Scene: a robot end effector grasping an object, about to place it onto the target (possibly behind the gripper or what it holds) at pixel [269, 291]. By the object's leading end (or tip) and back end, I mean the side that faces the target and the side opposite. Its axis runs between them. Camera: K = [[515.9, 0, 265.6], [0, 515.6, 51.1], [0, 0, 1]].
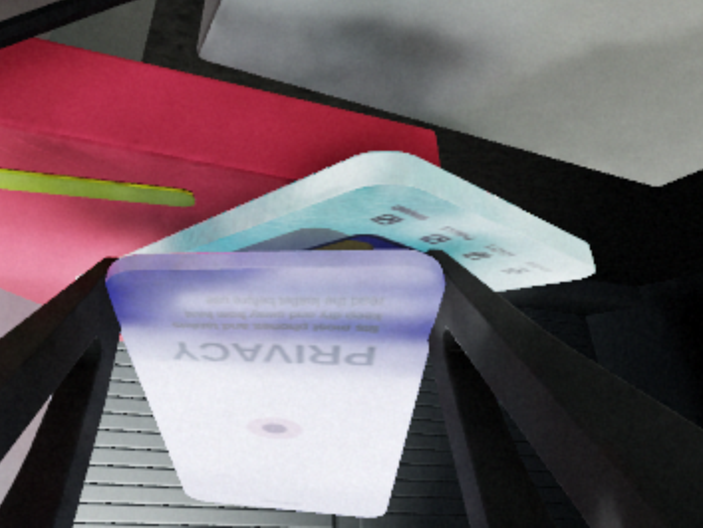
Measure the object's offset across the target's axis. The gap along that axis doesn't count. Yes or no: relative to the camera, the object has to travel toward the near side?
Yes
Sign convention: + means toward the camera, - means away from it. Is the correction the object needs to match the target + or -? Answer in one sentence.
The correction is +.
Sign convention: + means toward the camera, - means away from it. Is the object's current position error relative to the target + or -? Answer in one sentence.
The error is -.
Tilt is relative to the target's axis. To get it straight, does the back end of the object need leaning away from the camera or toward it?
Away from the camera
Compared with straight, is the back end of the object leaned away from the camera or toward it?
Toward the camera
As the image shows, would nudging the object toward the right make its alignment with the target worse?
Yes
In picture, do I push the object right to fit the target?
No
